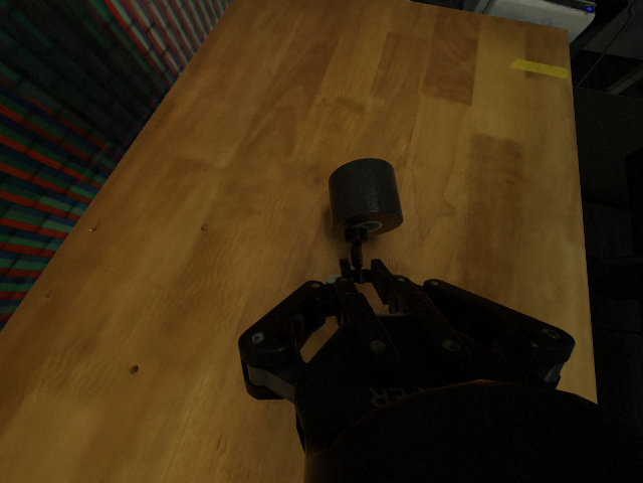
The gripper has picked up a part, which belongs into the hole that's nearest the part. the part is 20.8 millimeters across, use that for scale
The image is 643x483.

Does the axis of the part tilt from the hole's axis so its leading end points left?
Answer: no

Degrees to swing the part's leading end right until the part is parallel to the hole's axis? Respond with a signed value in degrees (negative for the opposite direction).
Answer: -2

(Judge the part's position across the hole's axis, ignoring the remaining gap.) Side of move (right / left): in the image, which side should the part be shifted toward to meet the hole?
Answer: Right

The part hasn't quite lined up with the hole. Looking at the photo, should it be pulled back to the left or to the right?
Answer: It should be pulled back to the right.
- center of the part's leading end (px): [355, 230]
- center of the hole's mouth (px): [366, 227]
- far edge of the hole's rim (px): [366, 231]
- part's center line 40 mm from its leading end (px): [359, 273]
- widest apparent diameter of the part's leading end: 22 px
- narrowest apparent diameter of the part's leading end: 7 px
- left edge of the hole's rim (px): [353, 229]
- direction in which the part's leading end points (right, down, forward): [-0.03, -0.96, 0.28]
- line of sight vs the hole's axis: 71°
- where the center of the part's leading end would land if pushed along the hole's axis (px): [355, 228]
